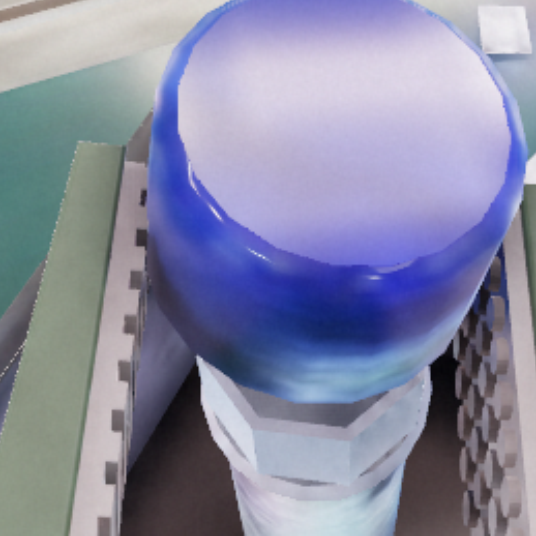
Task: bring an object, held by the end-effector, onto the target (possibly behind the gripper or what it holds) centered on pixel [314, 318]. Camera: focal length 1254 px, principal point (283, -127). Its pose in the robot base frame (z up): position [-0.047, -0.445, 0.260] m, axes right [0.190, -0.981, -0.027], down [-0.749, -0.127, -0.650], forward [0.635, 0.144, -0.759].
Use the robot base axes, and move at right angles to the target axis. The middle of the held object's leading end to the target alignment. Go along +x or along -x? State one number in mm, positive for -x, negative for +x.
-1.9
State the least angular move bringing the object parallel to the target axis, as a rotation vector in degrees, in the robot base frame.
[-8, -7, 0]
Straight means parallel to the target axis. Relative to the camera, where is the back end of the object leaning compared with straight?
Away from the camera
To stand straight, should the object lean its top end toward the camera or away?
toward
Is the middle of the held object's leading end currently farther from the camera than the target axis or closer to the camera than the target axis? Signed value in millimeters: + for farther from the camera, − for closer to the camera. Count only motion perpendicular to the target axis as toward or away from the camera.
-1.9
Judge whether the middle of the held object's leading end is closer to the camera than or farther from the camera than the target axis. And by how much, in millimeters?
Closer, 1.9 mm
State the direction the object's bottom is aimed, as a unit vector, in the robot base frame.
[-0.12, 0.13, -0.98]
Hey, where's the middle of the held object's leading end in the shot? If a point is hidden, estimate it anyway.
(310, 236)
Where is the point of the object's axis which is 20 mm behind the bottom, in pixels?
(342, 122)
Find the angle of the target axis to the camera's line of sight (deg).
21.1°
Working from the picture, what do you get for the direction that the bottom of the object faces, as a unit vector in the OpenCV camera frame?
[-0.13, 0.71, 0.69]
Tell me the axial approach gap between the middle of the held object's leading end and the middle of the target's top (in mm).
26.8 mm
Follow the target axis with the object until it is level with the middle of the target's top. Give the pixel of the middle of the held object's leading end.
(312, 333)
